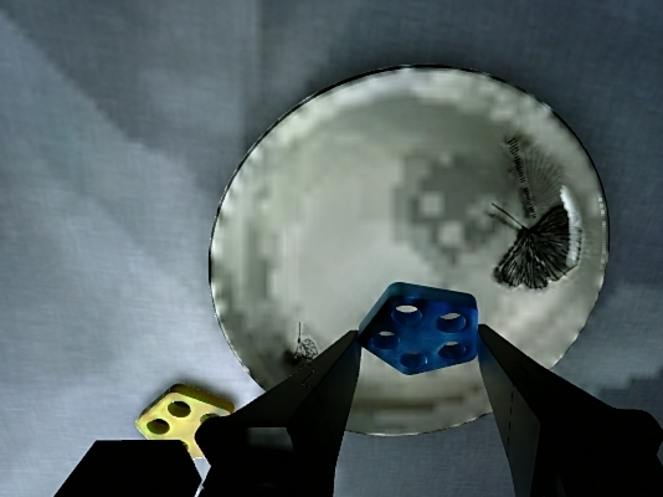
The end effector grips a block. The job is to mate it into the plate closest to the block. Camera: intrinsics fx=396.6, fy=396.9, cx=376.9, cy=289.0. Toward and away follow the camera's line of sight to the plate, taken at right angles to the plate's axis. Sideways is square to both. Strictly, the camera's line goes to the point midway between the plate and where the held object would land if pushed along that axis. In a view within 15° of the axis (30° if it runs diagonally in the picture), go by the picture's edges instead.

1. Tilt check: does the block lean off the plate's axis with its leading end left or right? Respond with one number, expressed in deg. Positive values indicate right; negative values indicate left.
14

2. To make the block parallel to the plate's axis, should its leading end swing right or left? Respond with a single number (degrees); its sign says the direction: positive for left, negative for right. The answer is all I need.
14

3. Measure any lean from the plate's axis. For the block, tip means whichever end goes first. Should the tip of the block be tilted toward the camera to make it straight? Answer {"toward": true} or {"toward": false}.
{"toward": false}

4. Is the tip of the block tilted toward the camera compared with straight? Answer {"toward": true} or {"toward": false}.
{"toward": true}

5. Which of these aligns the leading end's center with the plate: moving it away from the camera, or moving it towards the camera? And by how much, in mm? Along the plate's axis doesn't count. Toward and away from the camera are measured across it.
10.4 mm towards

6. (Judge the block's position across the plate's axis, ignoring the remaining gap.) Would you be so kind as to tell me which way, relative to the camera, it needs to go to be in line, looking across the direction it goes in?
Toward the camera

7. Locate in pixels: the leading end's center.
(420, 324)

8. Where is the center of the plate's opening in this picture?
(416, 292)

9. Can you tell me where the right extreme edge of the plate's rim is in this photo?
(603, 218)

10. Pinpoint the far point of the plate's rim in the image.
(466, 420)

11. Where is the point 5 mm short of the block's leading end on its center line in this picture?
(420, 333)

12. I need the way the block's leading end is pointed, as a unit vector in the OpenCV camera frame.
[0.06, -0.69, 0.72]

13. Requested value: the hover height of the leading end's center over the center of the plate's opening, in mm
10.2

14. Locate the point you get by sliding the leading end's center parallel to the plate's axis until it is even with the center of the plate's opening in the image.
(416, 313)
